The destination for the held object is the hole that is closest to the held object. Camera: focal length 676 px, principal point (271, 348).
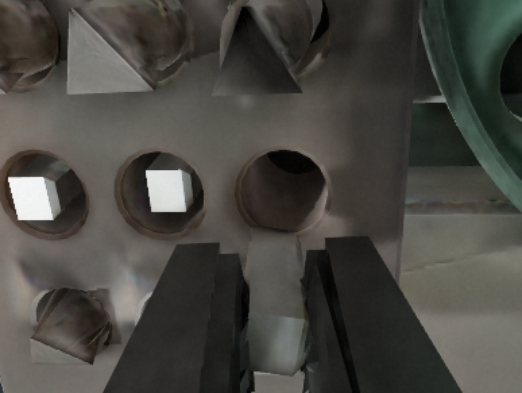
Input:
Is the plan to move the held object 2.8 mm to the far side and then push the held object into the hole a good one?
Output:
Not yet. That move goes the wrong way. Tilt the held object's back end 6° left and 4° to the far side, pivoting on its leading end. Move the held object 2.8 mm to the near side. Then guide it straight in.
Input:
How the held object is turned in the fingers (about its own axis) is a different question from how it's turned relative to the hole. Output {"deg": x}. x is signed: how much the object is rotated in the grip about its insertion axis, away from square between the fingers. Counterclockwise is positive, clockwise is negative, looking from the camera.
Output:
{"deg": -12}
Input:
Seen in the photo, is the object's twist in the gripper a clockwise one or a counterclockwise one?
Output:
It's a clockwise twist.
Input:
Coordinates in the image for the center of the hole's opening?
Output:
(283, 194)
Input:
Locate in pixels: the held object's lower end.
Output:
(272, 252)
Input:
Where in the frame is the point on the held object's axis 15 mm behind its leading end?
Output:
(274, 305)
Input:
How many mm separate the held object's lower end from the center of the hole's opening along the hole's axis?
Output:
12.8 mm
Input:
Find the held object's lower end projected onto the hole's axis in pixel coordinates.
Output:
(274, 229)
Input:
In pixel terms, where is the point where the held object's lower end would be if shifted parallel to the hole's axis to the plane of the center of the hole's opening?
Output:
(282, 214)
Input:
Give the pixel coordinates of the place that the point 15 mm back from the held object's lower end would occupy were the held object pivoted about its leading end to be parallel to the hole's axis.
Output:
(258, 310)
